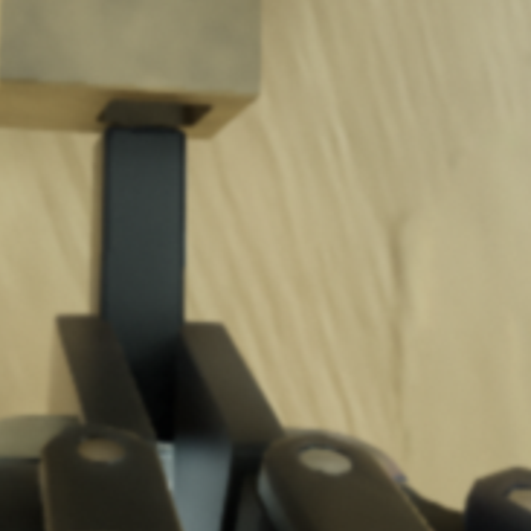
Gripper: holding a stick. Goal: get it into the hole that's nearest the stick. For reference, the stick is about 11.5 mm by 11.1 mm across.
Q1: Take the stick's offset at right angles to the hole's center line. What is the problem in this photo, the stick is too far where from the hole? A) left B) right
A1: A
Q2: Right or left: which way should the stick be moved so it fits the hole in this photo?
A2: right
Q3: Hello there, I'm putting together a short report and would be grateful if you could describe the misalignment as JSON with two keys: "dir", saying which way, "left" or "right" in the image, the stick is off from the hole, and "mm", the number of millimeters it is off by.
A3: {"dir": "left", "mm": 1.7}
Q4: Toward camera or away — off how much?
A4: 7.5 mm away from the camera.
